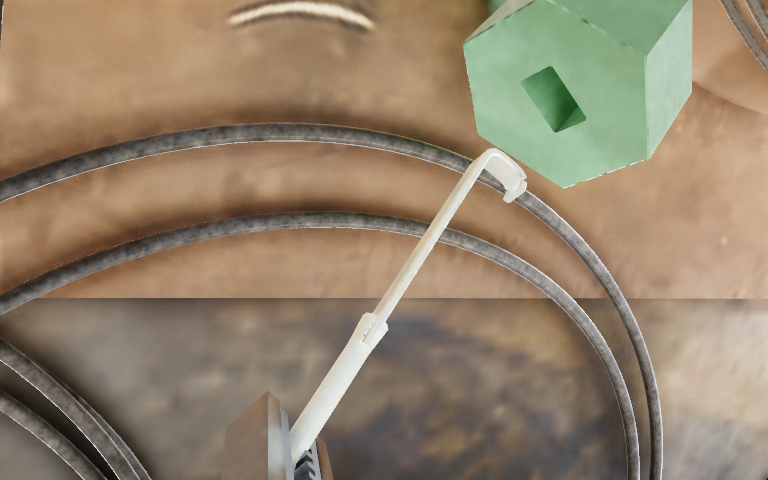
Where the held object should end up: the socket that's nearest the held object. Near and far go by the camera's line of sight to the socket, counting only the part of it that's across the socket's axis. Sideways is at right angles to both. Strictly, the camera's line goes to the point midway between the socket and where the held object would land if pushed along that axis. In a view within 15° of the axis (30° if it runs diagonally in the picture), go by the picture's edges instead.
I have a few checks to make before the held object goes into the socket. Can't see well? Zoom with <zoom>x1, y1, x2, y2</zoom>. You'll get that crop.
<zoom>380, 30, 730, 380</zoom>
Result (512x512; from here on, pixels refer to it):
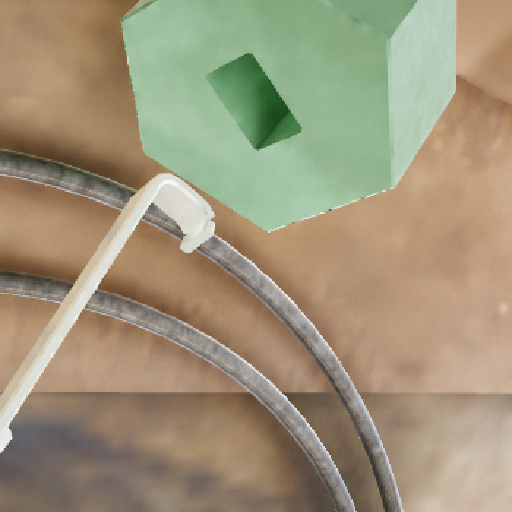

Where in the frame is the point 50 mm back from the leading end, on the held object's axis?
(61, 392)

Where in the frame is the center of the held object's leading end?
(182, 198)

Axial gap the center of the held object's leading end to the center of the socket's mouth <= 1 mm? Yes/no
No

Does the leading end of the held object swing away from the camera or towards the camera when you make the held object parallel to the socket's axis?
Away

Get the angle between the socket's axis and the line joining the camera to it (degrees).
39 degrees

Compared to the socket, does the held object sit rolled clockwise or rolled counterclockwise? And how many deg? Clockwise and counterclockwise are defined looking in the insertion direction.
Counterclockwise, 13 degrees

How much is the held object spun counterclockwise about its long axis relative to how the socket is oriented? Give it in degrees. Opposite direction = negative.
13

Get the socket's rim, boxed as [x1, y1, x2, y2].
[203, 51, 303, 151]

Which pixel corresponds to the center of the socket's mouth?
(253, 102)

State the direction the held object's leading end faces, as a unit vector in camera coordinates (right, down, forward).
[0.48, -0.69, 0.55]

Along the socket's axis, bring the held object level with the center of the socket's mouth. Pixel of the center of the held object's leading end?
(252, 112)

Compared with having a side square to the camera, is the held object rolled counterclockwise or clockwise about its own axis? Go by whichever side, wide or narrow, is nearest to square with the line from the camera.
Clockwise

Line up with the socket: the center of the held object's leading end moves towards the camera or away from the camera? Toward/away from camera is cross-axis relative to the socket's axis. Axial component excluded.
Towards

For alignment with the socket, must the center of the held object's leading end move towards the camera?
Yes

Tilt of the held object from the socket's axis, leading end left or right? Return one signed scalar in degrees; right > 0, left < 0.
-6

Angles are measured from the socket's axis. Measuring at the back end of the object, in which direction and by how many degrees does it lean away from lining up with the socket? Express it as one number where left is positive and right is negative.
-6°

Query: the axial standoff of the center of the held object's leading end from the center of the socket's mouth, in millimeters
31.8 mm
